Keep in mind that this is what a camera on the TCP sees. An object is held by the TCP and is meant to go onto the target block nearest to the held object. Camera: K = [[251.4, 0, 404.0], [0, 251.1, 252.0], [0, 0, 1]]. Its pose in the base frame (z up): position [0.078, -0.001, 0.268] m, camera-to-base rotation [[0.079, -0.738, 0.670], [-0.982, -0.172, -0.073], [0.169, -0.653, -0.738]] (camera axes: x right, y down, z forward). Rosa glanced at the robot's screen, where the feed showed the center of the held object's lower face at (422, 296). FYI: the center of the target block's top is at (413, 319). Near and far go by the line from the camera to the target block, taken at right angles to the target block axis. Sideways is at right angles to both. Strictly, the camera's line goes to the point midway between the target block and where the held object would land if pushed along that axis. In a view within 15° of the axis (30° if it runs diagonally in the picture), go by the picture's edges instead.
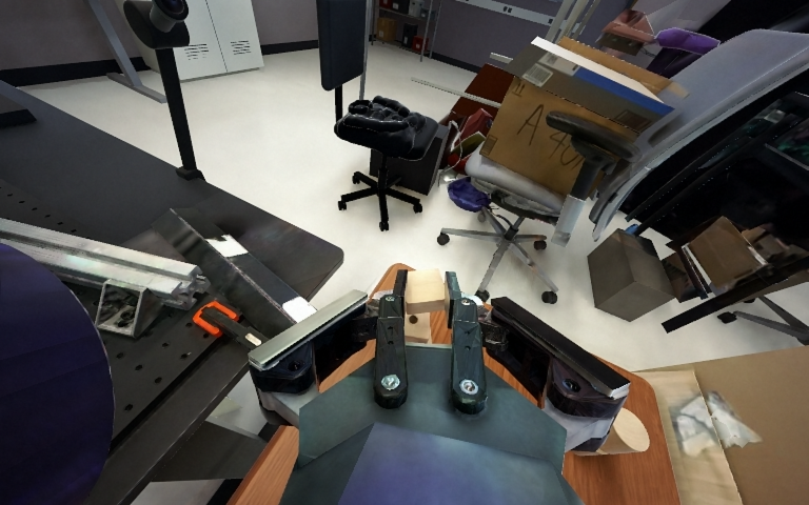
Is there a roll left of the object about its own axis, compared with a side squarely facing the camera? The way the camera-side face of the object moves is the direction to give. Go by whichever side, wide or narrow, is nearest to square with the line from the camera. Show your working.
Across its lower end, its midline runs from (403, 299) to (441, 294)
Square to the camera, that would run from (403, 295) to (442, 298)
So it's rolled about 14° right
So: No
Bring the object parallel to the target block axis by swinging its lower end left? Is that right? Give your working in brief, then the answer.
Lower end at (422, 296)
10 mm back along its center line: (423, 288)
If it were straight, that would be at (425, 289)
The difference has a component of 2.8 px left
At about 1.38 px/mm, that's 2.8 / 1.38 = 2.0 mm
Its upper end leans asin(2.0 / 10) = 12° that way, so its lower end points right
So: Yes
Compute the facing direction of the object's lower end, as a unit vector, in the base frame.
[-0.06, -0.19, -0.98]
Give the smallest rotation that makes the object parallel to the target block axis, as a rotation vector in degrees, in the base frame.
[11, -4, 0]
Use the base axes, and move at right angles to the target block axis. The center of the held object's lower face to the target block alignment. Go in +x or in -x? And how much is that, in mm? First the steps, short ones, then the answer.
Move right ≈ 0.3 mm, along [-0.31, -0.95, 0.00]
Move away from the camera ≈ -1.5 mm, along [0.95, -0.31, 0.00]
x: 0.3 × -0.31 + -1.5 × 0.95 = -1.5 mm
So: 1.5 mm -x
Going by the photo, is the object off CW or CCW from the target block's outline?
It's off 12° CCW.
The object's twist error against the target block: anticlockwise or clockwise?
The twist error is anticlockwise.
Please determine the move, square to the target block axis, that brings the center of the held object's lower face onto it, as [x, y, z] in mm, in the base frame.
[-1.5, 0.2, 0.0]
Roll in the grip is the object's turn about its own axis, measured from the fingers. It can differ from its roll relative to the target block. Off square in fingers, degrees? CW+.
-12°
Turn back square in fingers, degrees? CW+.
+12°
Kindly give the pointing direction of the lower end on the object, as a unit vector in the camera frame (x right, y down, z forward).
[0.02, 0.72, 0.70]
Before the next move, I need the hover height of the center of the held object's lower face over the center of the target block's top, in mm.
34.8
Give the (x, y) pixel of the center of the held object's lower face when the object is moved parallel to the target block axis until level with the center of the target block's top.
(413, 317)
